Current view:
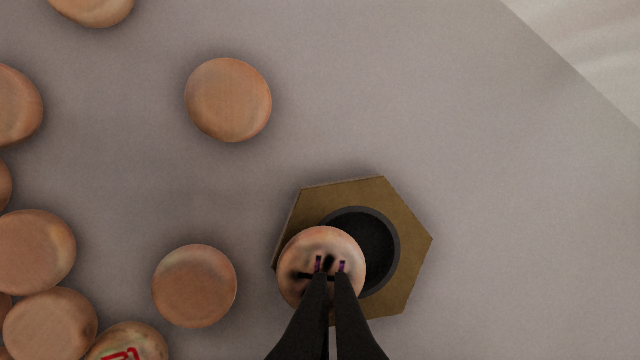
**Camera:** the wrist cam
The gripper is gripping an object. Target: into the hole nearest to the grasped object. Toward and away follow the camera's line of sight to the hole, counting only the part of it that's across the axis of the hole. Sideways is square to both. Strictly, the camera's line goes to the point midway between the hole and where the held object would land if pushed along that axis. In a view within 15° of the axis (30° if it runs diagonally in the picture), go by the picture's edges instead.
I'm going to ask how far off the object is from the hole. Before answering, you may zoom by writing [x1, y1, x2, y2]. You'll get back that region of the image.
[140, 60, 440, 360]
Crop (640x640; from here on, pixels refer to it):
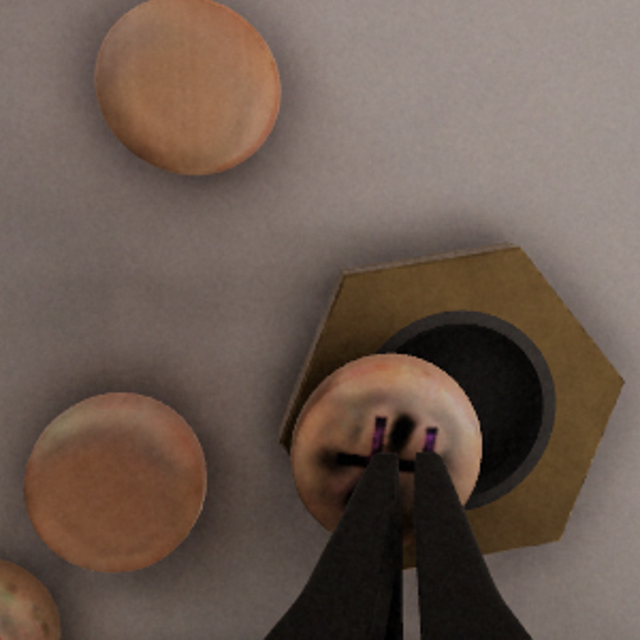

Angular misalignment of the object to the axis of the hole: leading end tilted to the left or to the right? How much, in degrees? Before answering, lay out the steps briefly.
Leading end at (387, 437)
10 mm back along its center line: (385, 461)
If it were straight, that would be at (394, 457)
The difference has a component of 10.4 px to the left
At about 7.18 px/mm, that's 10.4 / 7.18 = 1.4 mm
Its tail end leans asin(1.4 / 10) = 8° that way, so its leading end points to the right
Answer: 8° right

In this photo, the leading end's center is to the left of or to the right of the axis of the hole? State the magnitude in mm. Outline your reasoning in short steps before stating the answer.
Leading end at (387, 437), hole at (455, 412)
Gap along the axis ≈ 6.9 mm
Pushed straight in, it lands at (382, 425)
Its miss has a component of 70.3 px to the left
Scale that way ≈ 6.33 px/mm
Offset = 70.3 / 6.33 = 11.1 mm
Answer: 11.1 mm left

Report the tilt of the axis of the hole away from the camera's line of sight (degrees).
18

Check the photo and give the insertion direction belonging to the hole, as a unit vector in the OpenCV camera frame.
[-0.11, -0.09, 0.99]

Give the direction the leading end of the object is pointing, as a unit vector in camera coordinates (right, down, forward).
[0.03, -0.14, 0.99]

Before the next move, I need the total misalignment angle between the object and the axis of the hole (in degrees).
8
